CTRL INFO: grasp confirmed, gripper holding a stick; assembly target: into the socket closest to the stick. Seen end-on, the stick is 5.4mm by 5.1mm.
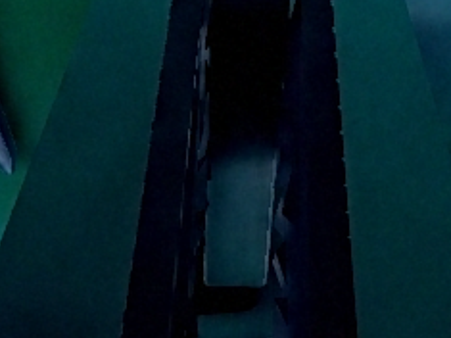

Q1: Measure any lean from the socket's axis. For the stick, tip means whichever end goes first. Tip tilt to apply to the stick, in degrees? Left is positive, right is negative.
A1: -11°

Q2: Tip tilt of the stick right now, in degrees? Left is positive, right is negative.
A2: +11°

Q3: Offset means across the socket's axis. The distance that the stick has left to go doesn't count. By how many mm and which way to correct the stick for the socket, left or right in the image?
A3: 1.8 mm left

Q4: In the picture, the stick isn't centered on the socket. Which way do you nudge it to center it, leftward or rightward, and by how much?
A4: Leftward, 1.8 mm

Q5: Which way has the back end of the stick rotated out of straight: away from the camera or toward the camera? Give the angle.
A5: Away from the camera, 3°

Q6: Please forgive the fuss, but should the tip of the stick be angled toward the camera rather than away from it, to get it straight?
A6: No

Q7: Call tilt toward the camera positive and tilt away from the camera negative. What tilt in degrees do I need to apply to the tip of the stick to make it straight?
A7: -3°
